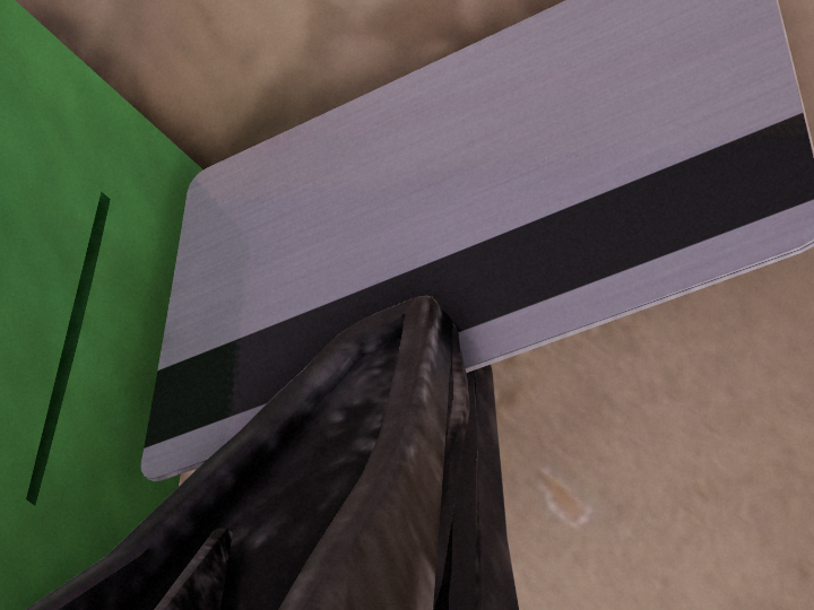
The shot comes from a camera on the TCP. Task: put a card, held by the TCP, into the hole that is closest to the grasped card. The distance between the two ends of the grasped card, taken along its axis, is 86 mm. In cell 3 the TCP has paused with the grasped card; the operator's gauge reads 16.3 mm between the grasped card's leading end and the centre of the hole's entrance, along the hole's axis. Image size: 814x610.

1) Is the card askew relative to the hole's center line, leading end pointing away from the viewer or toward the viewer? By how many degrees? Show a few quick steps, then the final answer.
If it were straight, the card would be seen about 54° from end-on
It's seen about 57° from end-on
Its tail end leans 57 - 54 = 3° away from the viewer, so its leading end points toward the viewer
Final answer: toward, 3°
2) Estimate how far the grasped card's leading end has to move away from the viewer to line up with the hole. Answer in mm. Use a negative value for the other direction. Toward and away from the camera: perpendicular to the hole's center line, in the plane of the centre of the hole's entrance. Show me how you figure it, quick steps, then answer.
Leading end at (168, 318), hole at (72, 336)
Gap along the axis ≈ 16.3 mm
Pushed straight in, it lands at (82, 358)
Its miss has a component of 0.0 px away from the viewer
Scale that way ≈ 4.52 px/mm
Offset = 0.0 / 4.52 = 0.0 mm
Final answer: 0.0
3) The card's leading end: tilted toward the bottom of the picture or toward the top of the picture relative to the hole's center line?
up
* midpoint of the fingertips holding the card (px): (349, 368)
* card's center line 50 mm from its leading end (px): (496, 180)
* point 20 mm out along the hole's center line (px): (177, 285)
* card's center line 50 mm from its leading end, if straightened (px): (481, 170)
